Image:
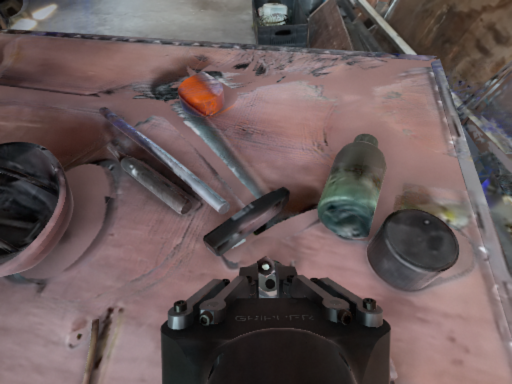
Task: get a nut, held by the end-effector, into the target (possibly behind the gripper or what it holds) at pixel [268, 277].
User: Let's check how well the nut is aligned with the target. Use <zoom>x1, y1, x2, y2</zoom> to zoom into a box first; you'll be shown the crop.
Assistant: <zoom>220, 240, 320, 340</zoom>
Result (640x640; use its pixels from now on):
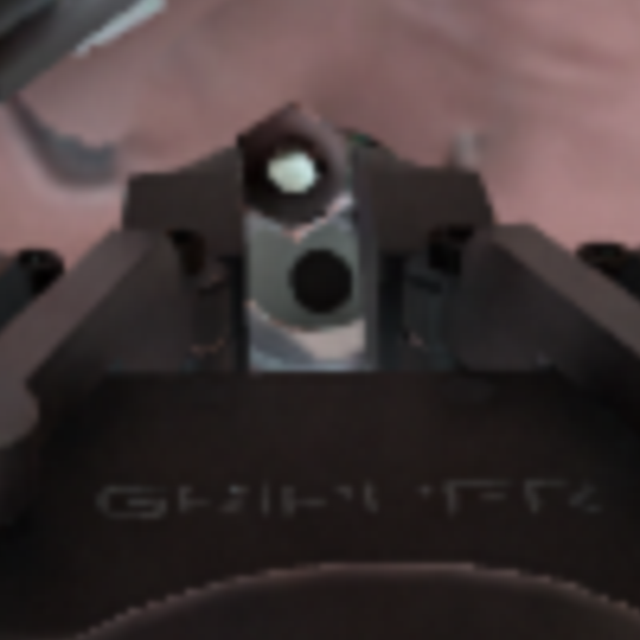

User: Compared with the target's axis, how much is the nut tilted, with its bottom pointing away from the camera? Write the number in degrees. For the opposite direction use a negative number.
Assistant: 15

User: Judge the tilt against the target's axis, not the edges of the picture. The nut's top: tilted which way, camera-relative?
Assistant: Toward the camera.

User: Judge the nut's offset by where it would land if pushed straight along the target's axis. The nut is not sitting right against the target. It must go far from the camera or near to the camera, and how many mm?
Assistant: Far from the camera, by 4 mm.

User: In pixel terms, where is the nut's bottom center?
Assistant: (292, 176)

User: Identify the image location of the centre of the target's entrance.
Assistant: (313, 242)

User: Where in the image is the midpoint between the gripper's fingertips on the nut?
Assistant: (291, 155)

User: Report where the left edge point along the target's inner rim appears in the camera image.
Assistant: (225, 232)

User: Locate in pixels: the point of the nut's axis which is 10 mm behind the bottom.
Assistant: (294, 166)

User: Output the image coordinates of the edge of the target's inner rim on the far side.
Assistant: (320, 159)

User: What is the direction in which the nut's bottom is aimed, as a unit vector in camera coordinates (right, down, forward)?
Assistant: [0.01, 0.37, 0.93]

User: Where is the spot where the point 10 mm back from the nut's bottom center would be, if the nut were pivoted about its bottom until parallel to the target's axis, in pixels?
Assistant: (294, 144)

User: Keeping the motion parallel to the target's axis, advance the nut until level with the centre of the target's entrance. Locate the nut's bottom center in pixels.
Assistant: (285, 267)

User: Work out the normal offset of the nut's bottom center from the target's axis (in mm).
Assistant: 5 mm
